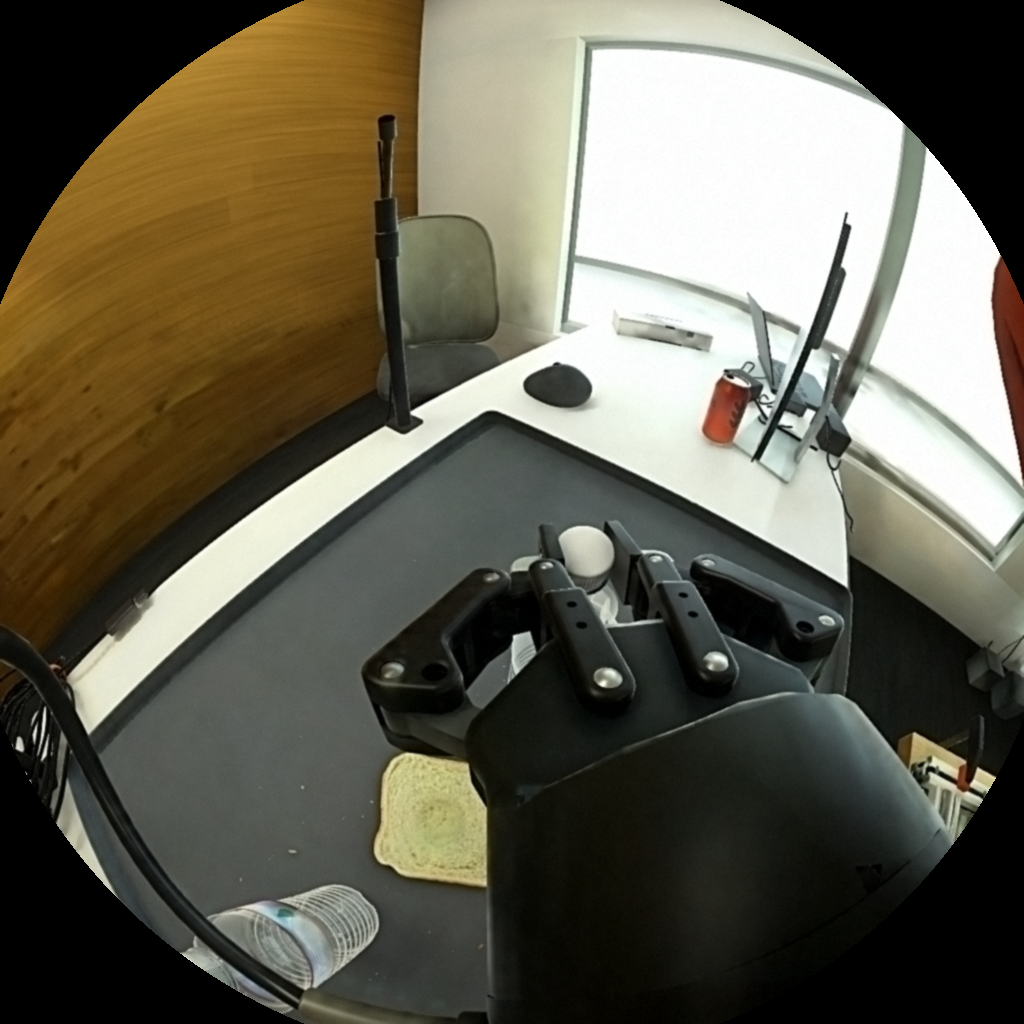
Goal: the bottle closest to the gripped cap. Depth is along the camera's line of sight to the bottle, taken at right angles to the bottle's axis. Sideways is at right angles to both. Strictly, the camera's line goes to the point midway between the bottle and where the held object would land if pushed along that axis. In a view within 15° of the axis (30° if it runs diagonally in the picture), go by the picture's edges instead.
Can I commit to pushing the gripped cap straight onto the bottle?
No. Tilt the gripped cap's top 8 degrees away from the camera, pivoting on its lower end. Shift the gripped cap 8.3 mm right and 12.8 mm toward the camera. Then guide it straight on.
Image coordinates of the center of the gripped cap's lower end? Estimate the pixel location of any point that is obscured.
[579, 568]
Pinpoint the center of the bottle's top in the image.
[587, 603]
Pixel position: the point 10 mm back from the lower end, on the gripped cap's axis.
[583, 557]
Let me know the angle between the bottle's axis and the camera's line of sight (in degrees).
33
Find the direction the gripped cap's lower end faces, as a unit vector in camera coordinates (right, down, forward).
[0.01, 0.60, 0.80]
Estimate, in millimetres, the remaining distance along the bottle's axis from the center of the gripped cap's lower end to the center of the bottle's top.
4.9 mm
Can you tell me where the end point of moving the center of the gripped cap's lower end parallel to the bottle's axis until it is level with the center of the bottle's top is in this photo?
[578, 575]
